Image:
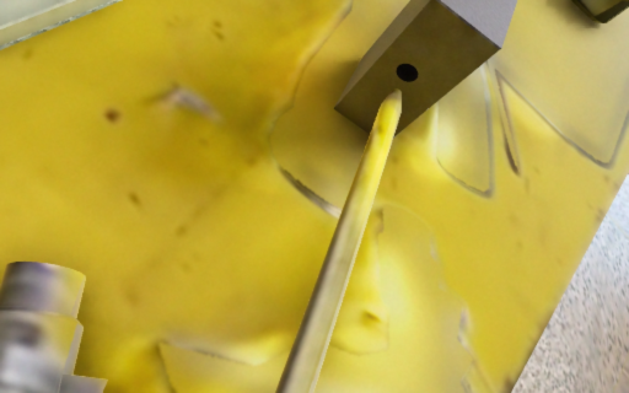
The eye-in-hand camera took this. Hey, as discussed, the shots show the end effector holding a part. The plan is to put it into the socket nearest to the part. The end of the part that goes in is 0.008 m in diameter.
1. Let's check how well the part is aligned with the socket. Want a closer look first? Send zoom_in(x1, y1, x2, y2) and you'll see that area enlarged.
zoom_in(310, 10, 450, 150)
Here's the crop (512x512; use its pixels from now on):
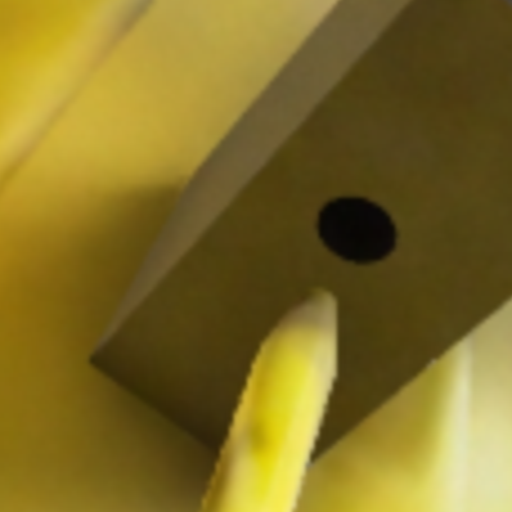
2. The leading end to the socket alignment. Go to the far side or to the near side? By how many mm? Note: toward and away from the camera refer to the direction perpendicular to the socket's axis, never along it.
Far side, 0.5 mm
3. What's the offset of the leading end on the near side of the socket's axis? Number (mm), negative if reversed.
0.5
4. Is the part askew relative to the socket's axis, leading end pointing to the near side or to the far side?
Far side
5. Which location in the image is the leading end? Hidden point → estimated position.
(317, 303)
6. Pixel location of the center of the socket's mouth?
(356, 230)
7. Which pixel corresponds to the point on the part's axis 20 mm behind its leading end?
(278, 416)
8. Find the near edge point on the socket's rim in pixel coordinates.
(370, 200)
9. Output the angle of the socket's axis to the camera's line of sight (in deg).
42.3°
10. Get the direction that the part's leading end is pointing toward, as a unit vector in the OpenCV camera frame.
[0.30, -0.69, 0.66]
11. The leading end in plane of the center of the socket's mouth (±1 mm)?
No
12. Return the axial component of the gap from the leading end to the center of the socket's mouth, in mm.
13.0 mm
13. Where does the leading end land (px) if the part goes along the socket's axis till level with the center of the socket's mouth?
(354, 225)
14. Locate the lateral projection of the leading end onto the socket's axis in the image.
(319, 308)
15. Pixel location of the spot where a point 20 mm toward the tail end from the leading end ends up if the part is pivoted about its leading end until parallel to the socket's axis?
(254, 435)
